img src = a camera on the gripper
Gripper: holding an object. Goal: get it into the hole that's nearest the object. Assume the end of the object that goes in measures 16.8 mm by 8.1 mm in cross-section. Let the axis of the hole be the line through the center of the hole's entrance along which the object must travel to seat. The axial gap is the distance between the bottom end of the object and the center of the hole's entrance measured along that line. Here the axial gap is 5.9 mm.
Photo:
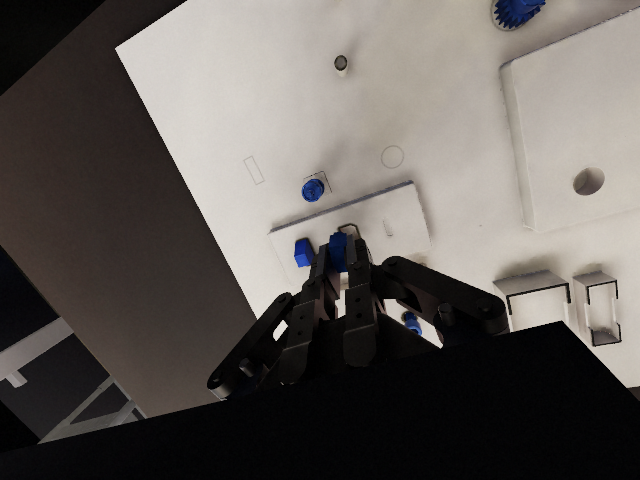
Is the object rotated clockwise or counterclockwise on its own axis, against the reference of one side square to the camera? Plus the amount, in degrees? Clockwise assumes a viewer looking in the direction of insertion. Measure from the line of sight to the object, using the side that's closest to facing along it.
11° counterclockwise

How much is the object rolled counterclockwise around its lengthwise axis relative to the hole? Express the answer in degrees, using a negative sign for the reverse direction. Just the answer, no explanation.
-10

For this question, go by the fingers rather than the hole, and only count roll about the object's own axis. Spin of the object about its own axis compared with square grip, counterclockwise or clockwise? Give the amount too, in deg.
13° clockwise

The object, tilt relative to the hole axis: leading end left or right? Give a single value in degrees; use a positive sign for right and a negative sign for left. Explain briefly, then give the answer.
Leading end at [340, 241]
20 mm back along its center line: [340, 255]
If it were straight, that would be at [338, 252]
The difference has a component of 2.6 px right
At about 1.48 px/mm, that's 2.6 / 1.48 = 1.8 mm
Its rear end leans asin(1.8 / 20) = 5° that way, so its leading end points left
Answer: -5

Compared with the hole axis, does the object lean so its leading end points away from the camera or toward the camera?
toward

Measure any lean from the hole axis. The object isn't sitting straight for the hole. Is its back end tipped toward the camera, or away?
Away
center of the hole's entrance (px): [351, 238]
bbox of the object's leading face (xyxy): [333, 231, 347, 251]
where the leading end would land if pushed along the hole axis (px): [341, 238]
